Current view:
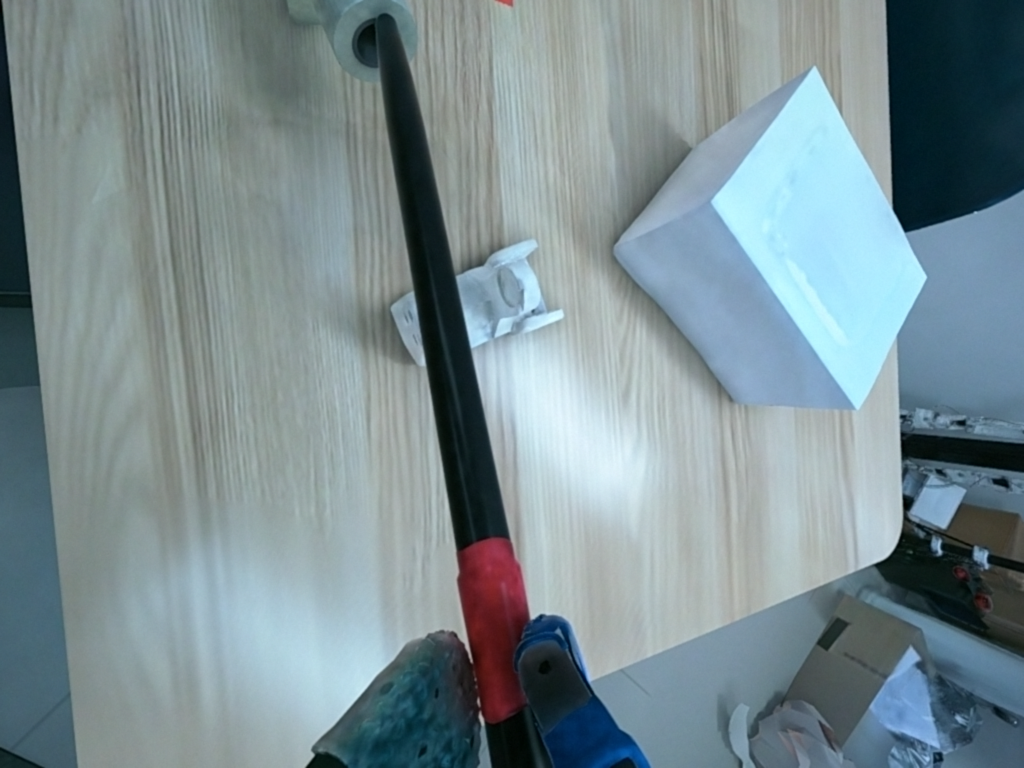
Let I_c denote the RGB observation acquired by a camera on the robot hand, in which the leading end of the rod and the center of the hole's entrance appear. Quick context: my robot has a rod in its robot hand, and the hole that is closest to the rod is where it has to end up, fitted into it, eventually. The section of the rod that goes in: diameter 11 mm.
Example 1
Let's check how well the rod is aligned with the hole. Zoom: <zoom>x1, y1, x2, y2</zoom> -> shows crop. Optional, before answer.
<zoom>320, 0, 440, 120</zoom>
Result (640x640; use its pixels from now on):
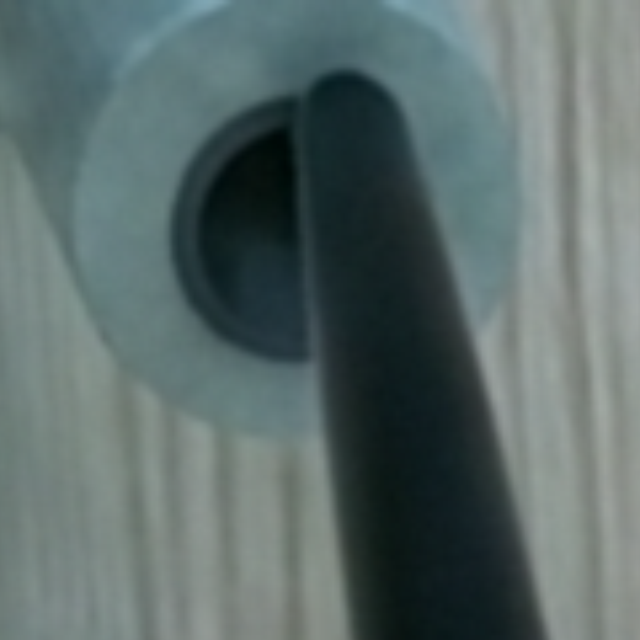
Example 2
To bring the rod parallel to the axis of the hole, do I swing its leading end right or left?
Left
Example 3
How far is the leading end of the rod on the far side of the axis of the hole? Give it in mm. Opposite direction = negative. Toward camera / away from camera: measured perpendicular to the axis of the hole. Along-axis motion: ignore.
-6.4
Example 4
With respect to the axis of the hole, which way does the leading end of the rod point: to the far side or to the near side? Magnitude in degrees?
Far side, 16.3 deg
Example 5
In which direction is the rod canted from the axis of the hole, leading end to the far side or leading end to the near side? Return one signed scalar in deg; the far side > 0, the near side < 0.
16.3
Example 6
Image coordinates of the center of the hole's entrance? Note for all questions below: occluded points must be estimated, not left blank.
(306, 236)
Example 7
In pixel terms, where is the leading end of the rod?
(351, 115)
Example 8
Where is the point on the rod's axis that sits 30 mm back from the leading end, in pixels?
(409, 430)
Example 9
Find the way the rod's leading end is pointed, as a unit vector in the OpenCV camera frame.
[-0.22, -0.92, 0.31]
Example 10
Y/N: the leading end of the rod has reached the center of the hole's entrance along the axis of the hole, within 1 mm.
Yes
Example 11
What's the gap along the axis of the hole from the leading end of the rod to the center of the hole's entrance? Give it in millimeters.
0.5 mm
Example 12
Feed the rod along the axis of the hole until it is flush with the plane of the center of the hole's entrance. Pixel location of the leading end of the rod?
(348, 108)
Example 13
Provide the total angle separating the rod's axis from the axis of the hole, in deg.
18.6 deg
